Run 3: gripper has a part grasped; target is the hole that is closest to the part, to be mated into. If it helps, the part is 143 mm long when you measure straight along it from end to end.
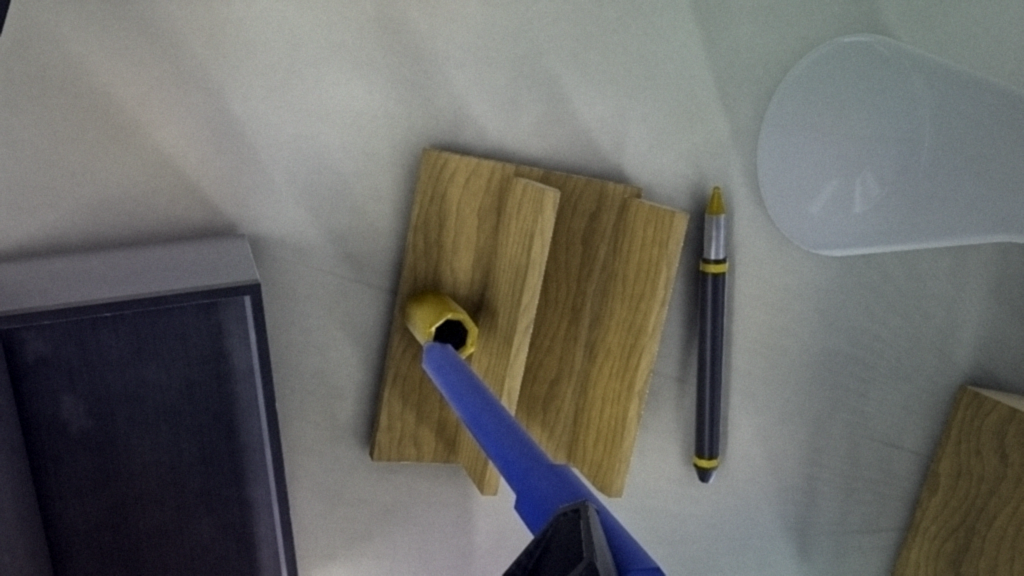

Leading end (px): [427, 344]
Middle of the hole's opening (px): [451, 337]
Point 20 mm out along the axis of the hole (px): [470, 357]
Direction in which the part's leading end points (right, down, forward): [-0.33, -0.24, 0.91]
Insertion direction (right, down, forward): [-0.35, -0.25, 0.90]
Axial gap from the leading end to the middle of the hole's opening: 9 mm
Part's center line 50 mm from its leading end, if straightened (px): [479, 406]
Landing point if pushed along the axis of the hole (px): [419, 335]
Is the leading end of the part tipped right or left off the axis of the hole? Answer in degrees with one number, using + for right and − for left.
1
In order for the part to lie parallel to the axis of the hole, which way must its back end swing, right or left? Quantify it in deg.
Right, 1°
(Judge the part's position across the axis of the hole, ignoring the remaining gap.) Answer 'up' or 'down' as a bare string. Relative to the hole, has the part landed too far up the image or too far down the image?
up
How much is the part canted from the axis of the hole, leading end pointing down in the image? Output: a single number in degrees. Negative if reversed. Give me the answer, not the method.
1
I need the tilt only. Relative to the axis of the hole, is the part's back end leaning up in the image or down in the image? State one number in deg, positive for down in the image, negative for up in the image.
-1
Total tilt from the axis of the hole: 1°
